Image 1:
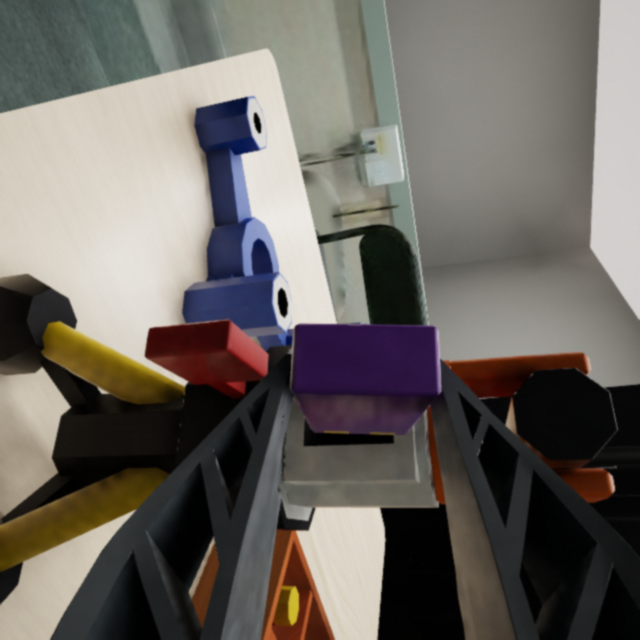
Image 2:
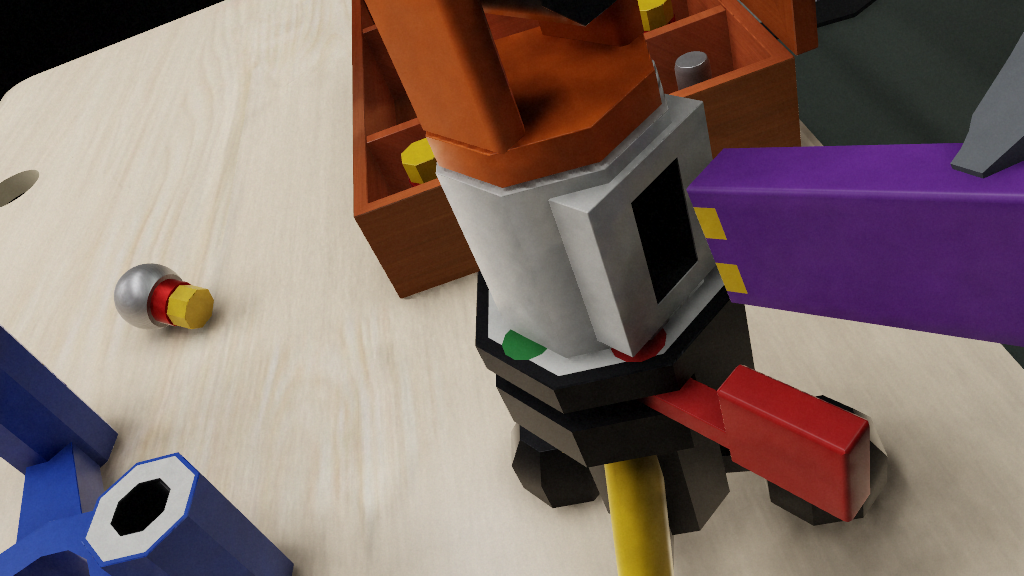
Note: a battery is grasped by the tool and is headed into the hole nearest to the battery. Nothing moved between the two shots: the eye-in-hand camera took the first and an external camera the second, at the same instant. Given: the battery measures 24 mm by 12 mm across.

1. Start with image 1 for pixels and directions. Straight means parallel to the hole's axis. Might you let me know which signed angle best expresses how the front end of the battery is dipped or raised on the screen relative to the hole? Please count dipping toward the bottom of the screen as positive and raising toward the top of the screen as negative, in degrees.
-3°
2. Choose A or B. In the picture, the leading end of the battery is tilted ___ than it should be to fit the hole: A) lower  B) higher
B
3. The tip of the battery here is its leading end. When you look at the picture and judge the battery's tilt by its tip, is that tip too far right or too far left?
The tip is too far left.
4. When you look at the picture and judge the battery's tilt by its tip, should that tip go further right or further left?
The tip should go further right.
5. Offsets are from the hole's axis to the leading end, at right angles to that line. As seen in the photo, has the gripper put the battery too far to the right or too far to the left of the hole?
It has put it too far to the right.
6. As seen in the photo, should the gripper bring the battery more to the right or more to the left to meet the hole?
It should bring it more to the left.
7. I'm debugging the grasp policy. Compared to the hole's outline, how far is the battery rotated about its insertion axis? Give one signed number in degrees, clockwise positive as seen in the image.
2°
